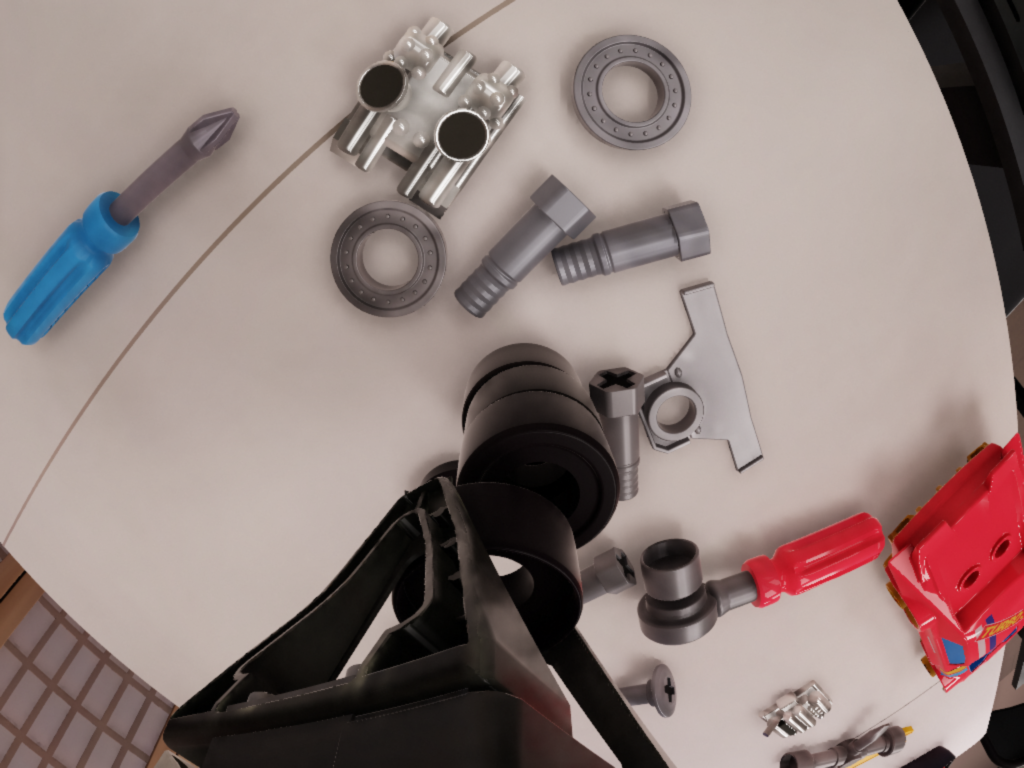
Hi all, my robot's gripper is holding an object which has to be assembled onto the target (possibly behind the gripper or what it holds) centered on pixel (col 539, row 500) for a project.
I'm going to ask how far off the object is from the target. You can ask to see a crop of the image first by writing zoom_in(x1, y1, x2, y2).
zoom_in(310, 260, 700, 650)
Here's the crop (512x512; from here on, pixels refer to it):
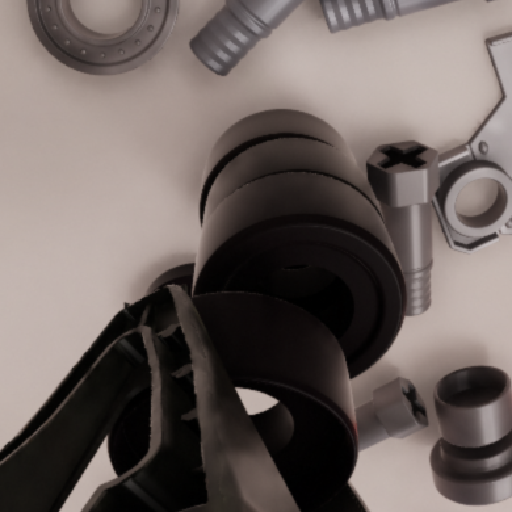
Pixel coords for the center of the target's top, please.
(301, 315)
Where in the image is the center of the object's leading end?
(234, 373)
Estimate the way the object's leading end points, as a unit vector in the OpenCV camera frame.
[-0.02, -0.45, 0.89]
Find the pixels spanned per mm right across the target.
4.9
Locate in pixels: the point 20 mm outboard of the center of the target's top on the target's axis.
(308, 378)
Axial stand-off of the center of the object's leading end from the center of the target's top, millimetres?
7.4 mm
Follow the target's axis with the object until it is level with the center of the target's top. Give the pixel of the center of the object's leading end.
(235, 351)
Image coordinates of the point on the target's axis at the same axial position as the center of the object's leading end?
(303, 337)
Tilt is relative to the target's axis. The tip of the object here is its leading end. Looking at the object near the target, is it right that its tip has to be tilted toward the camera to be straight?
No
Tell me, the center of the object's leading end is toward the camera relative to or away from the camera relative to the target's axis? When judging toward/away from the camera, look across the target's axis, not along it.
Away
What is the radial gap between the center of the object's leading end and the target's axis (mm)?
16.3 mm
